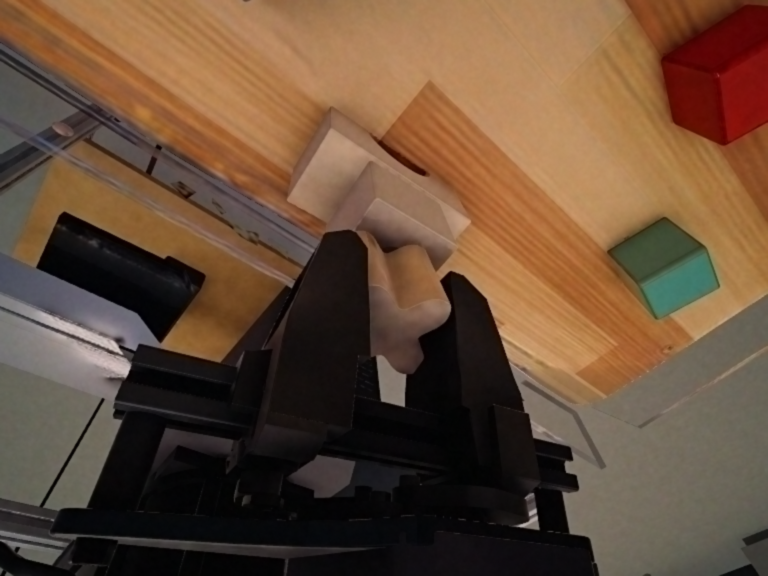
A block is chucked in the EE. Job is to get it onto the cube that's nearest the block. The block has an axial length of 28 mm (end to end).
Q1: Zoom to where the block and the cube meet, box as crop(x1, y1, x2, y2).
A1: crop(260, 130, 570, 440)
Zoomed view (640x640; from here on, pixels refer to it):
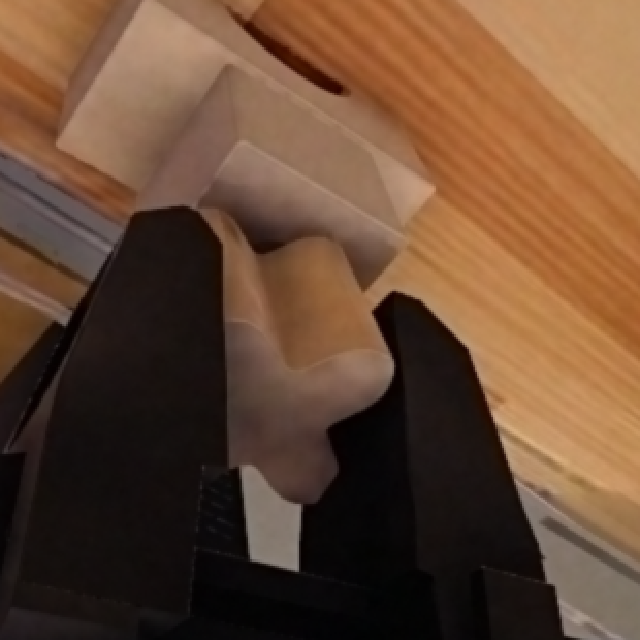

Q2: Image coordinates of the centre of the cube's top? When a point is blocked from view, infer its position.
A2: [270, 269]

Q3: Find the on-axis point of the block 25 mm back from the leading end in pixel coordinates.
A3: [267, 404]

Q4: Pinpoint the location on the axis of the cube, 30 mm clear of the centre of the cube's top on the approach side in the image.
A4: [296, 408]

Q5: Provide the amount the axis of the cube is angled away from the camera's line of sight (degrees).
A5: 34°

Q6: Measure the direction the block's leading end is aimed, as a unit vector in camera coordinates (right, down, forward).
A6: [-0.14, -0.55, 0.82]

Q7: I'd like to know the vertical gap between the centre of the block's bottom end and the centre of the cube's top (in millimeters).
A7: 3.8 mm

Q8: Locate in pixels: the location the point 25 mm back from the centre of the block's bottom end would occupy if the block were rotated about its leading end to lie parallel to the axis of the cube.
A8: [257, 414]

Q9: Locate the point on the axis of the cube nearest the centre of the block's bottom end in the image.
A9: [272, 283]

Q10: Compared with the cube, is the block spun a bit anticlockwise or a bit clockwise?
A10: anticlockwise

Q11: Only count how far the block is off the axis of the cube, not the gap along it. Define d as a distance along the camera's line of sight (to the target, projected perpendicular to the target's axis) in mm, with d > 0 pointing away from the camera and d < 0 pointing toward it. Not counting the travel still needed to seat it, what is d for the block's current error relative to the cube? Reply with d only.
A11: 1.2

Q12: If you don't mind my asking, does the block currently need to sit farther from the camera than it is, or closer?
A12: closer

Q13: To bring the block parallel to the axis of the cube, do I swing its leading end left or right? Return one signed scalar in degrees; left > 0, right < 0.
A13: -3

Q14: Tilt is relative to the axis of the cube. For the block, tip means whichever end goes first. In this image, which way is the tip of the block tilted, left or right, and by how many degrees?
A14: Left, 3 degrees

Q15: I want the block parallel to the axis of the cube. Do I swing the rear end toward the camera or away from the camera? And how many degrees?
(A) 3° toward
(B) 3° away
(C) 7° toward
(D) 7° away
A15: B

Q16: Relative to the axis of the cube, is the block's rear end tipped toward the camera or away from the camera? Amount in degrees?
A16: Toward, 3°

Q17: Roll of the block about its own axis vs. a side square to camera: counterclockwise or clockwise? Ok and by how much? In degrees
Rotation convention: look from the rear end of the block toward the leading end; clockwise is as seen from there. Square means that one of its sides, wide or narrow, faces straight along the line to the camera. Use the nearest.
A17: Clockwise, 31°

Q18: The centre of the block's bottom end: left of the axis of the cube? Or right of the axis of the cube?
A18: Left

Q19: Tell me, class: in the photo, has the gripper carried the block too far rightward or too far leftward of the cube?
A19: It has carried it too far leftward.

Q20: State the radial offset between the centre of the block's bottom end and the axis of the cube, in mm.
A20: 4.9 mm
